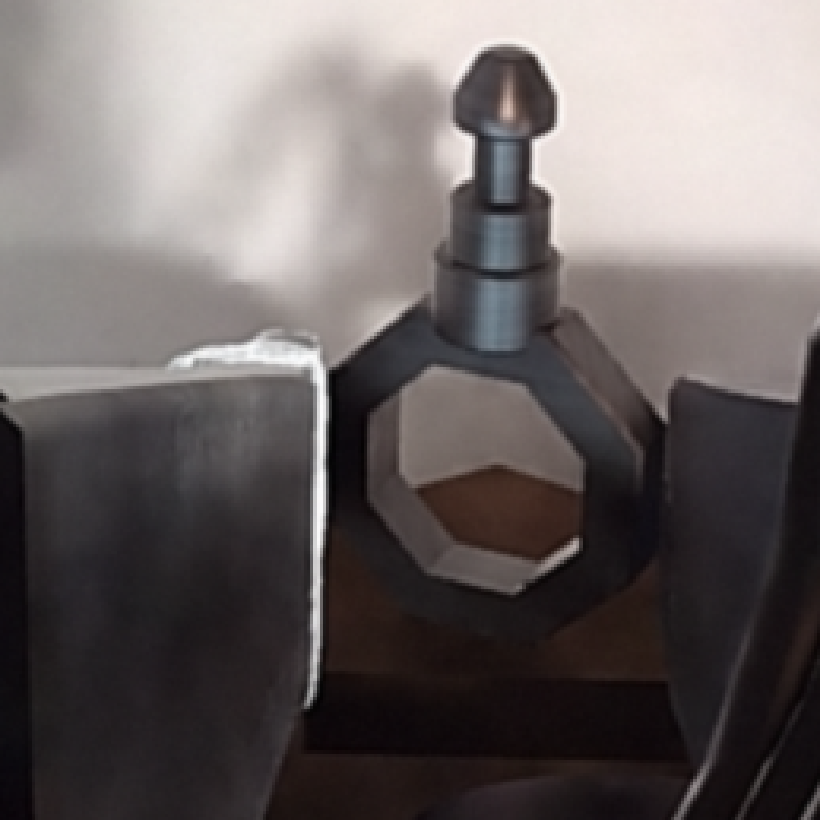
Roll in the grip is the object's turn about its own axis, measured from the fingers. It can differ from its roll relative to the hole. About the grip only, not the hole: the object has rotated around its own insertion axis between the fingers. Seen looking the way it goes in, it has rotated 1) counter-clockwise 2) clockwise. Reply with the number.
2
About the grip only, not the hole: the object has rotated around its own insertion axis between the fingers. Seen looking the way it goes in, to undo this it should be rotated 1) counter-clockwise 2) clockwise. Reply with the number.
1
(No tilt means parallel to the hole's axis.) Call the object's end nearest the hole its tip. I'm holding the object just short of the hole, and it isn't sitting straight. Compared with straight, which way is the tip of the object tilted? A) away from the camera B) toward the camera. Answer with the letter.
B
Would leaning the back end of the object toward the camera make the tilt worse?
No
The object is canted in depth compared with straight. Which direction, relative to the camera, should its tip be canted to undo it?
Away from the camera
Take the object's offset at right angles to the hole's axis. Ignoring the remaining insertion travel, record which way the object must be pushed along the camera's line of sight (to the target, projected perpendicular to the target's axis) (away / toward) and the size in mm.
Toward, 7 mm
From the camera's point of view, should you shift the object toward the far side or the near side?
The near side
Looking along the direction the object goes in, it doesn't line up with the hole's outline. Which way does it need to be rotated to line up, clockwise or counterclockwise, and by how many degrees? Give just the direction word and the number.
counterclockwise 24
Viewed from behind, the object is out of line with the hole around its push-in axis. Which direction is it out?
Clockwise
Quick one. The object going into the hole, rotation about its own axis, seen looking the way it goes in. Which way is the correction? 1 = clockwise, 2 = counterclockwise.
2
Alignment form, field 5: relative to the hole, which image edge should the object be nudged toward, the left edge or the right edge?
Right edge
